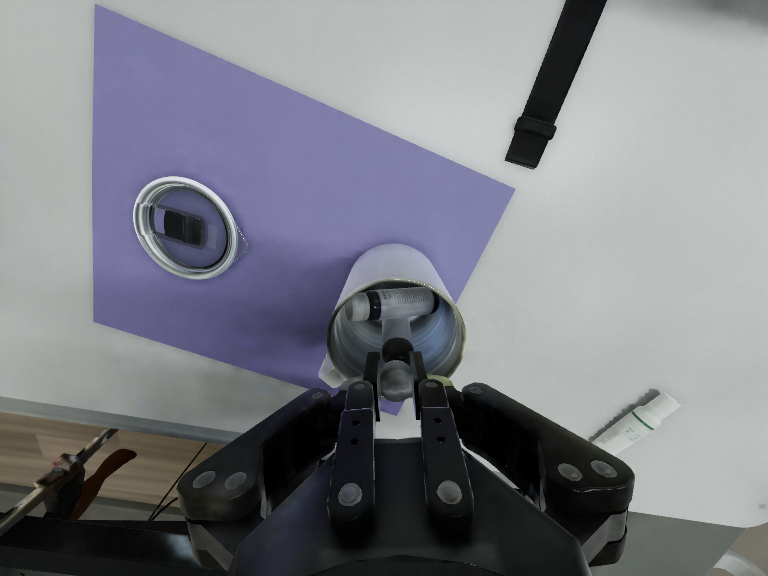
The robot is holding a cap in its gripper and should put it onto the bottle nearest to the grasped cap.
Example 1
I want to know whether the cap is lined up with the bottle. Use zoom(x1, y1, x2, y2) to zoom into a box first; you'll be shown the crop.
zoom(340, 310, 440, 410)
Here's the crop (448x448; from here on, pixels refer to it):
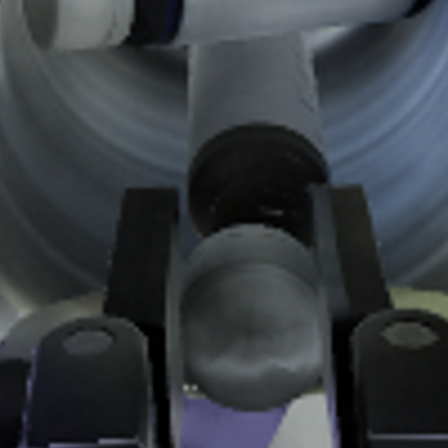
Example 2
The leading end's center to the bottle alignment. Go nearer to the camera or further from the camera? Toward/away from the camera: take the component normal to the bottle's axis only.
further
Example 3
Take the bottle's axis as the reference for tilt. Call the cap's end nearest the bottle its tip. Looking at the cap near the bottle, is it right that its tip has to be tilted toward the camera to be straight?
Yes
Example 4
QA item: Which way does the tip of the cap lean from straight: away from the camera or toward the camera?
The tip leans 15° away from the camera.
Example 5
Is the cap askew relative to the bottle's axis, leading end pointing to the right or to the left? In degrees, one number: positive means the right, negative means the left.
0
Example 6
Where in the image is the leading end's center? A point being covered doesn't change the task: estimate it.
(251, 296)
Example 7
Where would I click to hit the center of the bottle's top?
(261, 237)
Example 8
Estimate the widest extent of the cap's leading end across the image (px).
150 px
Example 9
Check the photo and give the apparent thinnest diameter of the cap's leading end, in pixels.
144 px
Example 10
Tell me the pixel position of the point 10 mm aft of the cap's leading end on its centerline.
(252, 327)
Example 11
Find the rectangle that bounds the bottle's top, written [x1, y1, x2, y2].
[210, 193, 312, 279]
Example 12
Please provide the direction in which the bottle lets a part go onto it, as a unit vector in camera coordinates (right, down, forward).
[0.01, -0.35, 0.94]
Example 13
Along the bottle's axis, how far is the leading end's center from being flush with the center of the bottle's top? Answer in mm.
17.8 mm
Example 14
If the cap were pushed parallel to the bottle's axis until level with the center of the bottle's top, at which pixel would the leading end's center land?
(247, 222)
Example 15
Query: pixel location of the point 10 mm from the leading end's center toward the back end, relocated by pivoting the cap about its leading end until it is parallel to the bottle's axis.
(253, 345)
